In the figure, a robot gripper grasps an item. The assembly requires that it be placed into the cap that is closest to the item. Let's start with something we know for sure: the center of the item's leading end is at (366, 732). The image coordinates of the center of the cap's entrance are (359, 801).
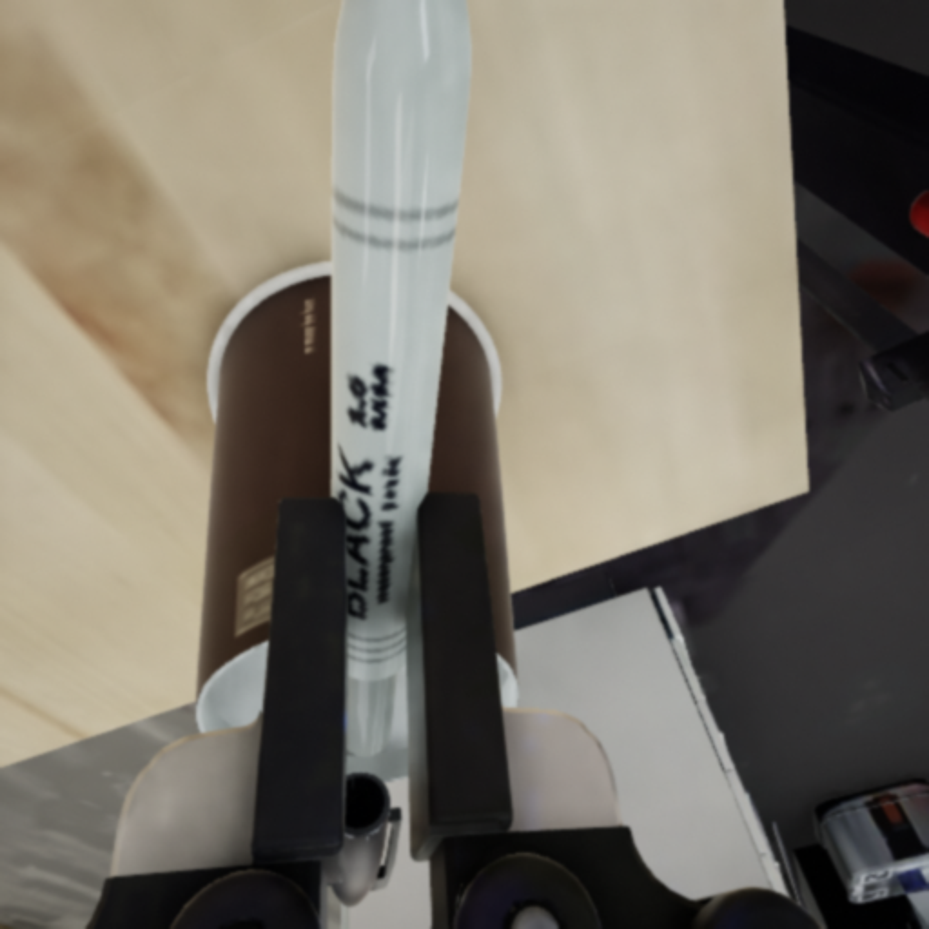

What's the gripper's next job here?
It's lined up and straight, so guide it straight in.
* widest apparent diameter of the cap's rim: 53 px
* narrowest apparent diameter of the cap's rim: 50 px
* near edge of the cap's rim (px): (356, 828)
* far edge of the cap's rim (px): (361, 776)
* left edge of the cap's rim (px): (333, 801)
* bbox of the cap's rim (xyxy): [333, 776, 384, 828]
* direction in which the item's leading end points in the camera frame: [-0.12, 0.75, 0.65]
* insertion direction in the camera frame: [-0.14, 0.77, 0.63]
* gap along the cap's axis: 27.5 mm
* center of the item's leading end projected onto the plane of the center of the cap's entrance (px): (359, 801)
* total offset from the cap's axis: 0.1 mm
